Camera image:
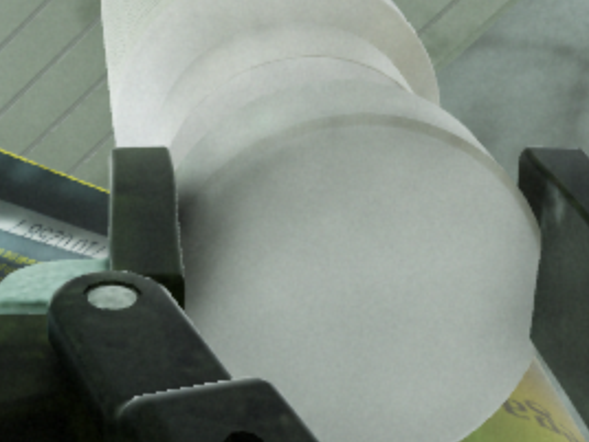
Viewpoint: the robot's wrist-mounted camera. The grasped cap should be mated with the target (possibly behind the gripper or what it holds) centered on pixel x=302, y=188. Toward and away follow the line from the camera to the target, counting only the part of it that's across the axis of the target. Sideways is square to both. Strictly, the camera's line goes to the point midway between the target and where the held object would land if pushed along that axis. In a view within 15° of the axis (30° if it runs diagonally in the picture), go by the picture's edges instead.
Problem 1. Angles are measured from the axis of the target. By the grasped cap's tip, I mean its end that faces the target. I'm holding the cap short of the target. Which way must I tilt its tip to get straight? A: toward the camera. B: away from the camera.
A
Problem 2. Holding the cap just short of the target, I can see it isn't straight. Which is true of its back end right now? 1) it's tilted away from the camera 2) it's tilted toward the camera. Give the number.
2
